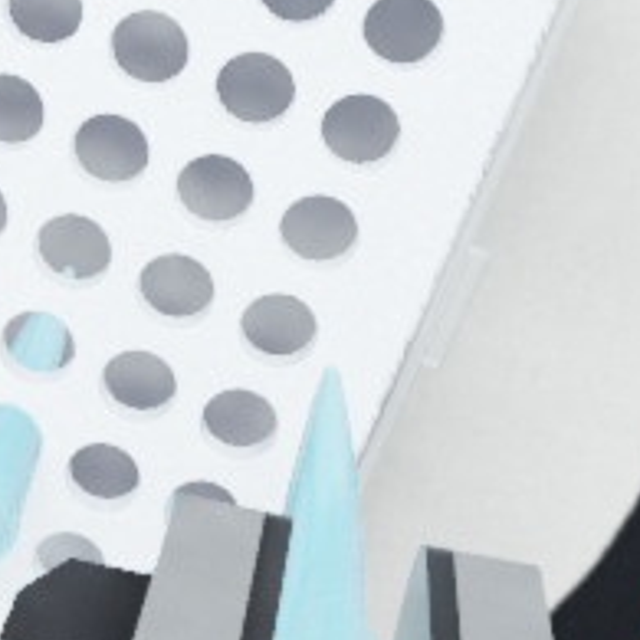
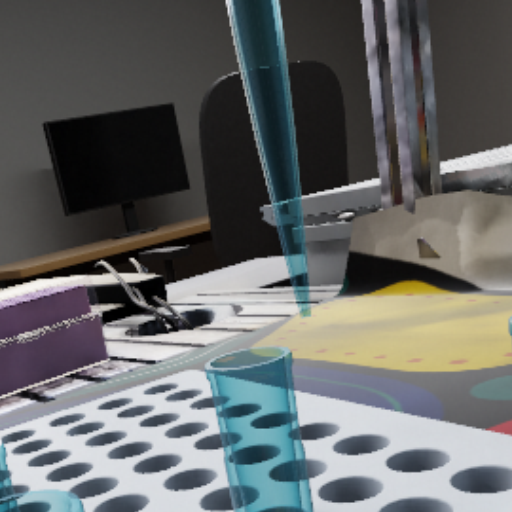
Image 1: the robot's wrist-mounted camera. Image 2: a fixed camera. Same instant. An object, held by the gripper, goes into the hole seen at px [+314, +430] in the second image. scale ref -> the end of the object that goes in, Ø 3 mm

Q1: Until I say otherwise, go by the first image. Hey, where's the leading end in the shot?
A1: (331, 373)
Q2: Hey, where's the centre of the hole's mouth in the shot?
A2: (277, 331)
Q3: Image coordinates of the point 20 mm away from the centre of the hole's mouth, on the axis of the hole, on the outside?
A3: (268, 408)
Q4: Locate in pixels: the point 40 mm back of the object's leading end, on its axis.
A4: (318, 573)
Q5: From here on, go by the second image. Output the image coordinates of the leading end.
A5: (306, 316)
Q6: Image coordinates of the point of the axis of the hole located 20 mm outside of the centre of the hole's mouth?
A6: (291, 297)
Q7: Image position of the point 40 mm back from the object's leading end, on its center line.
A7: (256, 21)
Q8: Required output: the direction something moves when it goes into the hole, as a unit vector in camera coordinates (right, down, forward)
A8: [0.21, 0.93, 0.29]
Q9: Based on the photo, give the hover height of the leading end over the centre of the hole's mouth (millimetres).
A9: 16.0 mm
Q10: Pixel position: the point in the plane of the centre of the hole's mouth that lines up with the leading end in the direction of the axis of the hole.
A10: (322, 418)
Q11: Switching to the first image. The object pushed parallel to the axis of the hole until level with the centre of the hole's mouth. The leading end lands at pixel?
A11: (333, 314)
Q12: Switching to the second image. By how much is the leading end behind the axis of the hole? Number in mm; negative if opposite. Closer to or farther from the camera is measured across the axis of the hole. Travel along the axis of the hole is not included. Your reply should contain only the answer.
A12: 5.5
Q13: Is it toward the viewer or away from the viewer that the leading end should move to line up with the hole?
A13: toward
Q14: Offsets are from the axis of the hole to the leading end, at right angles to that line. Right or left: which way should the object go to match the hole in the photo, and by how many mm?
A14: Left, 1.5 mm
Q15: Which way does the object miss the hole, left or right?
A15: right
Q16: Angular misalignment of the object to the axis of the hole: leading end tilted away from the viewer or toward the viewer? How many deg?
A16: 0°
